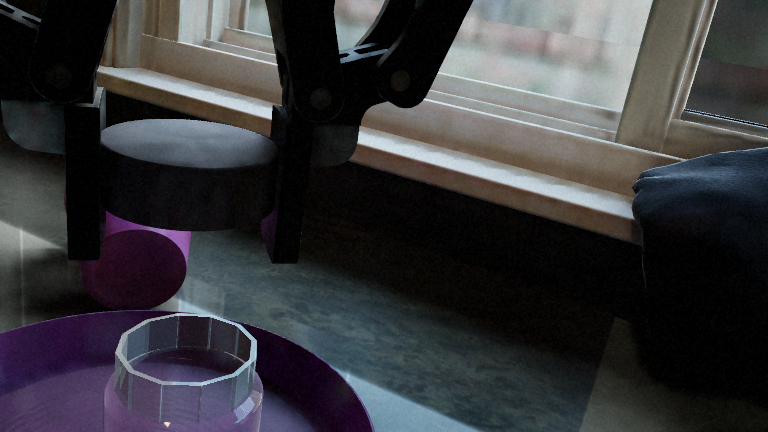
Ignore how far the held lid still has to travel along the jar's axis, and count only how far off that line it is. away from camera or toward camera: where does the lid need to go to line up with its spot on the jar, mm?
toward camera, 2.5 mm

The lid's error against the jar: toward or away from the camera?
Away

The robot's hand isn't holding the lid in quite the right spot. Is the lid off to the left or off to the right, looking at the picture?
It's off to the left.
